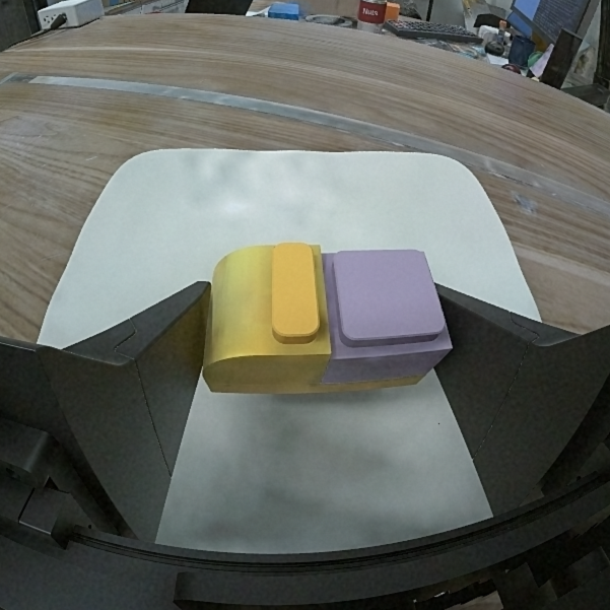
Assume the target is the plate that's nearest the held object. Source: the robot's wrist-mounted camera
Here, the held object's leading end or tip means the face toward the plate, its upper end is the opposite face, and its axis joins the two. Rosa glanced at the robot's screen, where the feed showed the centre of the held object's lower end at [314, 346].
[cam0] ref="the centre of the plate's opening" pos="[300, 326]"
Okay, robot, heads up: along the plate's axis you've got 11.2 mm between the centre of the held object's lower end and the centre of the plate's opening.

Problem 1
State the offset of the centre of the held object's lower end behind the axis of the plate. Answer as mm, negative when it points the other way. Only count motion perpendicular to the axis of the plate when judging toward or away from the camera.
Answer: -11.9
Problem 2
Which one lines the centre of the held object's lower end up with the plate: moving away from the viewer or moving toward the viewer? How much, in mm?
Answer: 11.9 mm away
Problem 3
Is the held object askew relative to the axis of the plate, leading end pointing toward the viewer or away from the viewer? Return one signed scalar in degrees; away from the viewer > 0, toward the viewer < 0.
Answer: -1
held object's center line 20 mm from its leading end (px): [320, 317]
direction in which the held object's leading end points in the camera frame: [-0.02, 0.69, 0.72]
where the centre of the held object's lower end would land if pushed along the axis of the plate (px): [311, 358]
